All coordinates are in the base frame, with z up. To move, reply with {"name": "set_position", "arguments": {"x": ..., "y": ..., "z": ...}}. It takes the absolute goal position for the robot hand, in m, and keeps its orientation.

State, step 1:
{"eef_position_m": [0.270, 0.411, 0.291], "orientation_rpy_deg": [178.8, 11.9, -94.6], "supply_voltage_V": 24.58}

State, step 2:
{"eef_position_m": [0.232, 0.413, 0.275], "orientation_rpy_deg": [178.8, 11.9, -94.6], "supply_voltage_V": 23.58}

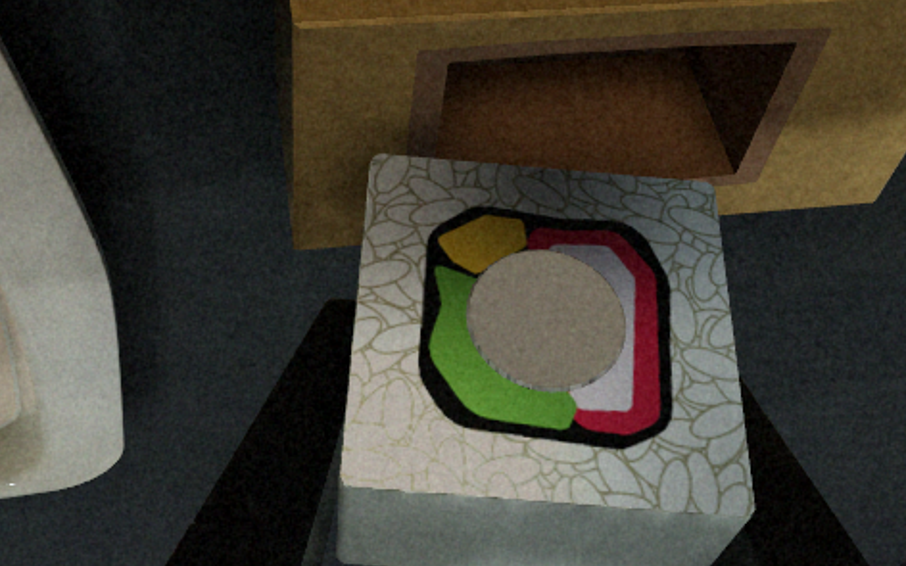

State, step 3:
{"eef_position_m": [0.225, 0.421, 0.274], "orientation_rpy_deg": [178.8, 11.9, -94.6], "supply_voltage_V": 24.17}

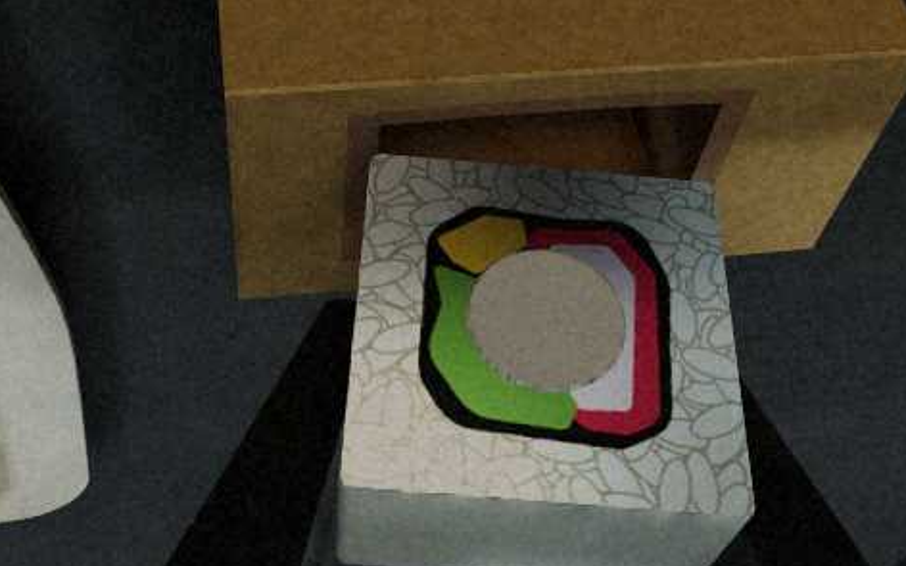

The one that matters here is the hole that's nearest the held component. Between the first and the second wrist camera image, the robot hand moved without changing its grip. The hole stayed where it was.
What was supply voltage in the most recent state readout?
24.17 V
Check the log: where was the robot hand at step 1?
[0.270, 0.411, 0.291]
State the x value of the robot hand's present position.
0.225 m
